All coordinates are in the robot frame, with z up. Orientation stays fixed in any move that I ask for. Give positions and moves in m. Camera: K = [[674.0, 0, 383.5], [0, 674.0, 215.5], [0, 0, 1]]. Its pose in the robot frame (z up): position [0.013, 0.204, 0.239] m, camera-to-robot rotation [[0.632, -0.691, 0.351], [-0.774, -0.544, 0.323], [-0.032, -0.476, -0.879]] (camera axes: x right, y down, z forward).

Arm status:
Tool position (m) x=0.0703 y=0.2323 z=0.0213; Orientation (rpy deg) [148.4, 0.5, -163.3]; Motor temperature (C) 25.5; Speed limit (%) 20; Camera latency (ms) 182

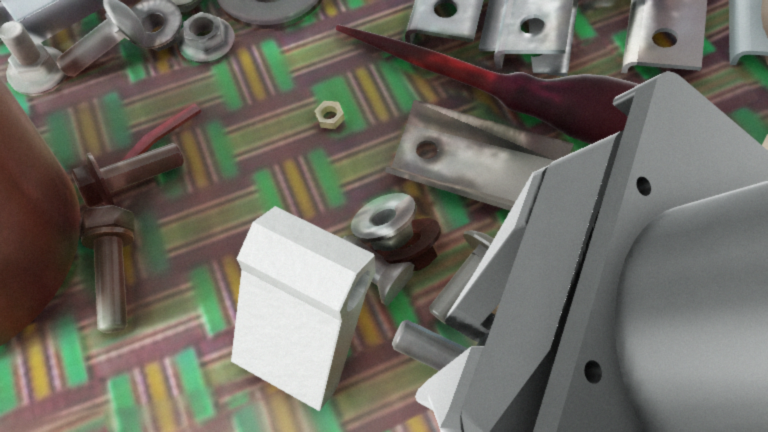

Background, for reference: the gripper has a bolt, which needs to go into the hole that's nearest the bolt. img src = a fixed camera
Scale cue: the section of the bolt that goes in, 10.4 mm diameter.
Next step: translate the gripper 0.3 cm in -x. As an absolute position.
x=0.0673 y=0.2323 z=0.0213
